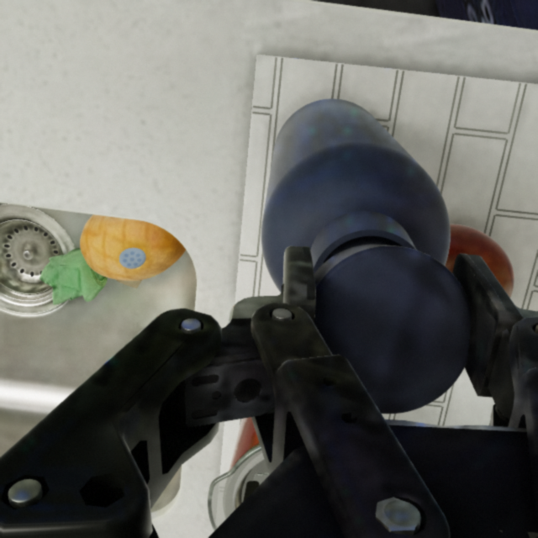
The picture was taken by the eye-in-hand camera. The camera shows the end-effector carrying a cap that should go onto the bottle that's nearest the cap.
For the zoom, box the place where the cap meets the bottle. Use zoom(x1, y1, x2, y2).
zoom(230, 180, 510, 460)
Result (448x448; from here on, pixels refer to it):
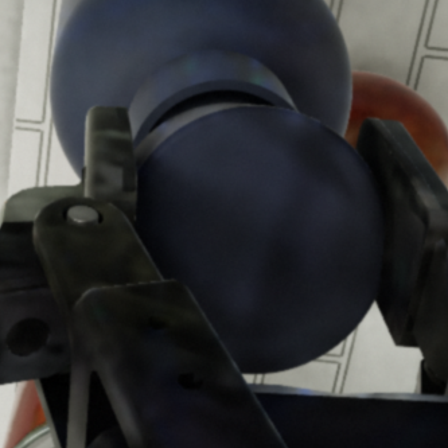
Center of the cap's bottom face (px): (226, 218)
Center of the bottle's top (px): (221, 168)
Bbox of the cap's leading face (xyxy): [110, 103, 342, 332]
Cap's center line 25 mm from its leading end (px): (252, 239)
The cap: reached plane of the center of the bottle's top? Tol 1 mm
No
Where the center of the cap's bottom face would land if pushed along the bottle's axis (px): (217, 184)
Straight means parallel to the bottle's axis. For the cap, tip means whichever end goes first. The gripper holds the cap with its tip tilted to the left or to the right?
The tip is tilted to the left.
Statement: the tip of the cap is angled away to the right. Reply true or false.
false
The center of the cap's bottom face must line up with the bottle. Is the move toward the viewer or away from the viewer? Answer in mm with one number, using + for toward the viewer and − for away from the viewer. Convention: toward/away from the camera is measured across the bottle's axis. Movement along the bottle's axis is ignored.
3.2
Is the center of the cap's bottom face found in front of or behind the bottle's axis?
Behind
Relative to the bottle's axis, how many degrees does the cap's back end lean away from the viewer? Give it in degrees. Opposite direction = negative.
-17
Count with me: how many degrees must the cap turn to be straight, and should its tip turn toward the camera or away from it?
17 degrees, toward the camera.
